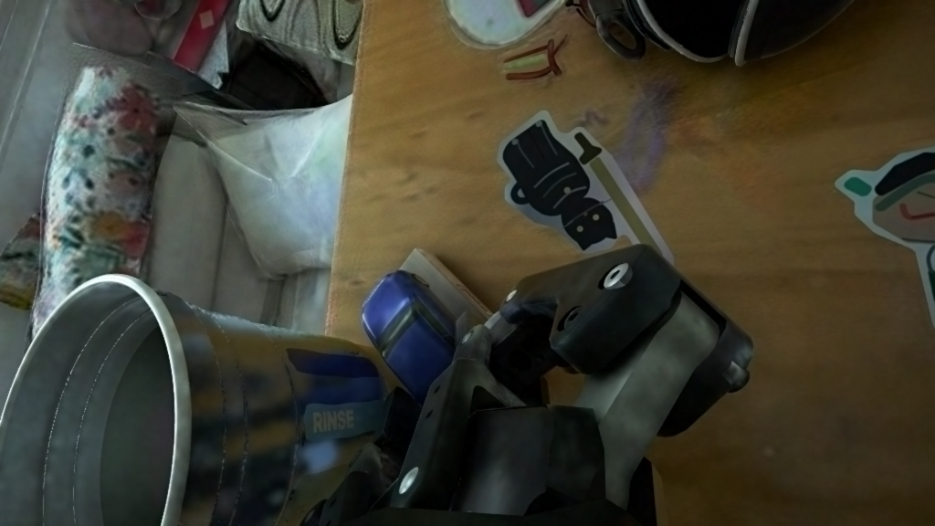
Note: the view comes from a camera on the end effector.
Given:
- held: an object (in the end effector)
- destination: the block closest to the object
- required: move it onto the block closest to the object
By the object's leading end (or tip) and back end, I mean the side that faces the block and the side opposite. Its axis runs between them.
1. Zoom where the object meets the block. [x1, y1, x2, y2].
[310, 166, 670, 526]
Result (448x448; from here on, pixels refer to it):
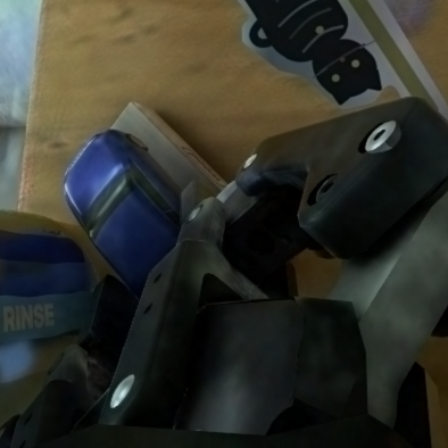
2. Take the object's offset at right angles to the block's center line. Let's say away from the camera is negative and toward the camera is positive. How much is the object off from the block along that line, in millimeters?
-1 mm
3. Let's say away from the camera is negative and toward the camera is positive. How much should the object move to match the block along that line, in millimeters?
+1 mm
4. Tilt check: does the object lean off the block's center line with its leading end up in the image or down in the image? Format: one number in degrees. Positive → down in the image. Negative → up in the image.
-1
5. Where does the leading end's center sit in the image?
[153, 219]
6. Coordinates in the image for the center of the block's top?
[173, 191]
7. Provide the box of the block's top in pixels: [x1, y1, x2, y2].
[92, 99, 272, 301]
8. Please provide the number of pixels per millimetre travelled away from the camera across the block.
2.5
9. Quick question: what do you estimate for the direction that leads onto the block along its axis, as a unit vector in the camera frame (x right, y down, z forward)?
[0.49, 0.21, 0.85]
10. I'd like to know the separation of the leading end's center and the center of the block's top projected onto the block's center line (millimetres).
7 mm
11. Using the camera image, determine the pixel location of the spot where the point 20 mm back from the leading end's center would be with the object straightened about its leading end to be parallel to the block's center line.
[117, 214]
